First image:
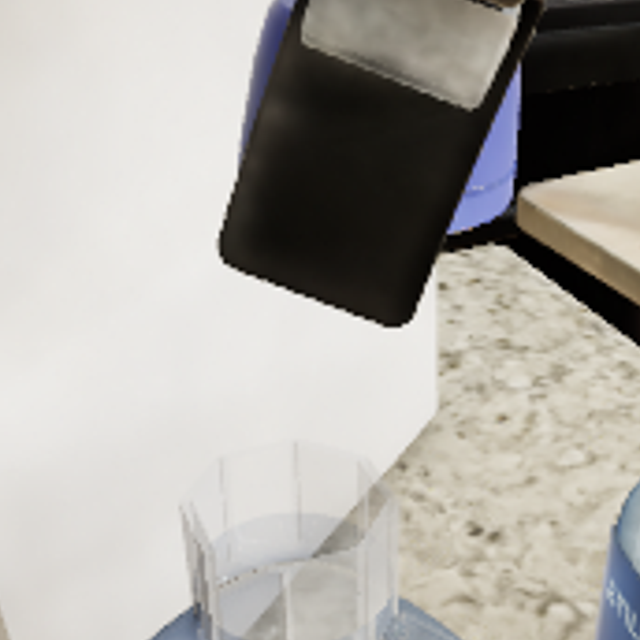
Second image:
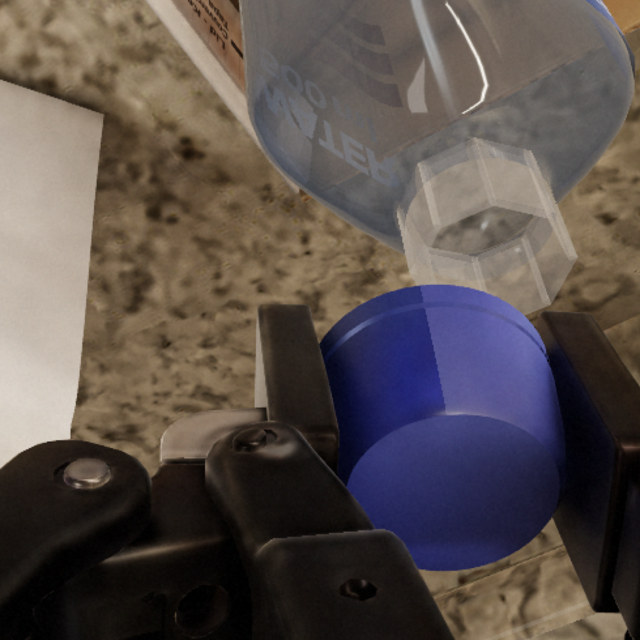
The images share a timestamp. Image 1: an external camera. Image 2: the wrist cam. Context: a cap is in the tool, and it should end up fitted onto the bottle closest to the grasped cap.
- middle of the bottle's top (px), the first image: (289, 501)
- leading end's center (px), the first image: (374, 184)
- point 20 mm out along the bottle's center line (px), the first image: (282, 355)
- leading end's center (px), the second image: (426, 378)
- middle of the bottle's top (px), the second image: (493, 265)
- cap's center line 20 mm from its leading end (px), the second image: (449, 487)
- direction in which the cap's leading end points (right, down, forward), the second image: [0.01, -0.51, 0.86]
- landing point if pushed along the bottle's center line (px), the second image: (395, 224)
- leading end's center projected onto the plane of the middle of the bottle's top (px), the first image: (371, 429)
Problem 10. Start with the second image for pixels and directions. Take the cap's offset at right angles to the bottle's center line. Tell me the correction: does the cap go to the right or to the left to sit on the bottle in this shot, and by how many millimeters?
To the right, 13.1 millimeters
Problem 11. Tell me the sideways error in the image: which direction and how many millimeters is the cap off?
Left, 13.1 mm
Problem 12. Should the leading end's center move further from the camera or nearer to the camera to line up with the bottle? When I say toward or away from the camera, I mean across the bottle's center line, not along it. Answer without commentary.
further
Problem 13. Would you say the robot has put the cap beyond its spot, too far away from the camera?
No
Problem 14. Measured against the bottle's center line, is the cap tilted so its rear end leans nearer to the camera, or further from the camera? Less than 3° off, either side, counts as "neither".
nearer
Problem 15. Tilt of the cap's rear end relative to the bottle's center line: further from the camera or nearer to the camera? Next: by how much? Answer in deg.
nearer, 4°
